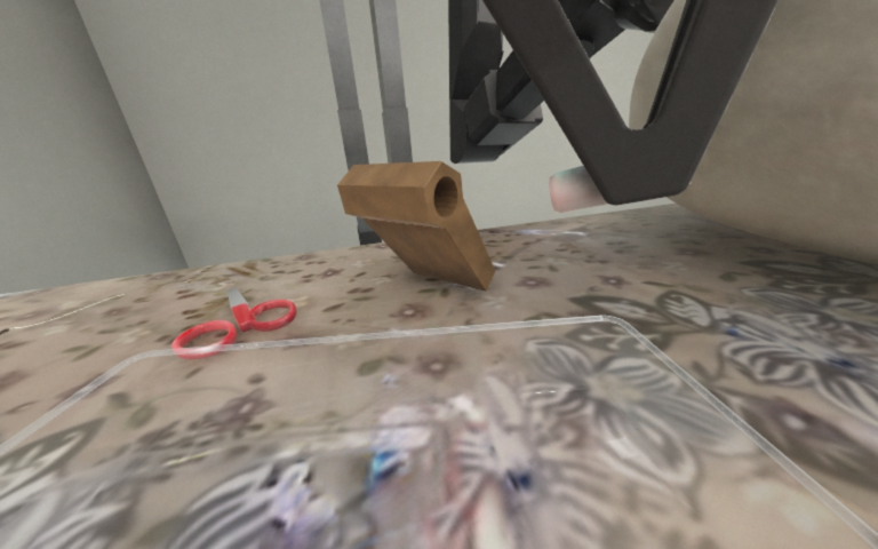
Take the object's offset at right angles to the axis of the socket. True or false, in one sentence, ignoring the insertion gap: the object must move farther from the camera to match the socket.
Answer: False, it must not move farther from the camera.

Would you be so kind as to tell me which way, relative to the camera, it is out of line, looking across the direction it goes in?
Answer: Away from the camera

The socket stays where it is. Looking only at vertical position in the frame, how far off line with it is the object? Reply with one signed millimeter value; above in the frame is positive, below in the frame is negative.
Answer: +2 mm

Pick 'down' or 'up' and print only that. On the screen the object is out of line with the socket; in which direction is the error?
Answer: up

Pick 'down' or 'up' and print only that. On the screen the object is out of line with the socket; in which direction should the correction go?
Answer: down

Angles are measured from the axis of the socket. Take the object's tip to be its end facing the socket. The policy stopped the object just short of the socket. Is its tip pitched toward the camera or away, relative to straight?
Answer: Its tip is pitched toward the camera.

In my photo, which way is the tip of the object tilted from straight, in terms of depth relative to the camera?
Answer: Toward the camera

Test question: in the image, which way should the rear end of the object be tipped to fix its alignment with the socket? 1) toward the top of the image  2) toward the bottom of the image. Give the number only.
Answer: 2
